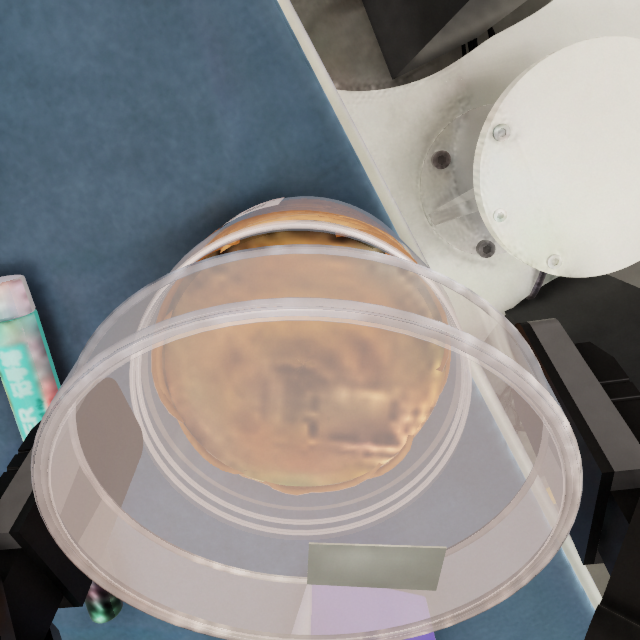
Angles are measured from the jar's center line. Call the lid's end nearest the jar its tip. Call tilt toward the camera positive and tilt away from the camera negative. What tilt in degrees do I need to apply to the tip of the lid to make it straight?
-16.7°

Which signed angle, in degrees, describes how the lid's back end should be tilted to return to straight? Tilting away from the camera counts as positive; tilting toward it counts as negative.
-16.7°

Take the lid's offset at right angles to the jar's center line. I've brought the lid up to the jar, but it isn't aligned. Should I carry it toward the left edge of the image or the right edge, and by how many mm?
The left edge, 2.5 mm

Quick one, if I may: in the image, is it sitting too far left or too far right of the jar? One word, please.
right

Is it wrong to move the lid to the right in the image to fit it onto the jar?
Yes

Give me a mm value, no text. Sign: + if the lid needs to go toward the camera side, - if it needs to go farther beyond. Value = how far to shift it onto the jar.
-3.0
